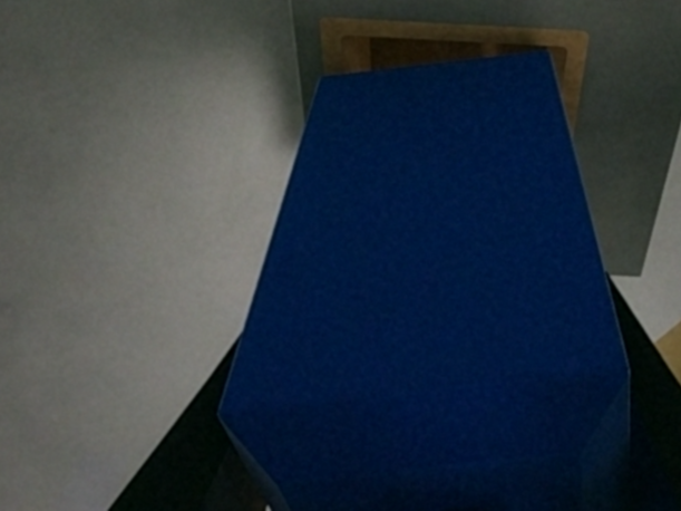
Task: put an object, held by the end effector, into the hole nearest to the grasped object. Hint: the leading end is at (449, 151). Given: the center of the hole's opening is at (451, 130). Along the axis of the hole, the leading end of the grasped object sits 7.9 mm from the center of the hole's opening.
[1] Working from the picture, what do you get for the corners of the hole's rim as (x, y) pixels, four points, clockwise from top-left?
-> (340, 34), (568, 46), (545, 210), (351, 201)
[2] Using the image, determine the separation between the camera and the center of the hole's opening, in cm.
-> 15.2 cm
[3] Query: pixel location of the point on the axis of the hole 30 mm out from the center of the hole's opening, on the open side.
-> (443, 227)
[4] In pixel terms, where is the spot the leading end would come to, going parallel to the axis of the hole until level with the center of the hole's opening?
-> (451, 129)
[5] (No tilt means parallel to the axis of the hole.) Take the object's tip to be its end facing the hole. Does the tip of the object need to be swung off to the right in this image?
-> Yes.
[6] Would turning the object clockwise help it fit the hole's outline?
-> Yes.
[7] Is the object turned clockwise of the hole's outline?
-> No.
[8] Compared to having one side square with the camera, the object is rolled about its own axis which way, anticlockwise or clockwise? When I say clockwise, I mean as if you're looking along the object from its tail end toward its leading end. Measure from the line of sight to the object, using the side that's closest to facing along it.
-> anticlockwise
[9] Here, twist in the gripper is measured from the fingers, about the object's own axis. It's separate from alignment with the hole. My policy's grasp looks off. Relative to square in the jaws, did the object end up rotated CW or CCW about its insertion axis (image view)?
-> CCW
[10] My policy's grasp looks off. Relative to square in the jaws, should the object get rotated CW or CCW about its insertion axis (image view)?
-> CW
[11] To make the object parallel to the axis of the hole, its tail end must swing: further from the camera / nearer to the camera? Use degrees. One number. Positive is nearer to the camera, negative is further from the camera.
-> -0.7
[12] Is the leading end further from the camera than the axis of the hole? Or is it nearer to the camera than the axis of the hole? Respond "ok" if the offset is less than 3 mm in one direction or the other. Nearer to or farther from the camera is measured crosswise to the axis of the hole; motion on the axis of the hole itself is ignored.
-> ok
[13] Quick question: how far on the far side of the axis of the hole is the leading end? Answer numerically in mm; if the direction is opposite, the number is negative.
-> -0.1
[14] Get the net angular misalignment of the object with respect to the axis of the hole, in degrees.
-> 3.1
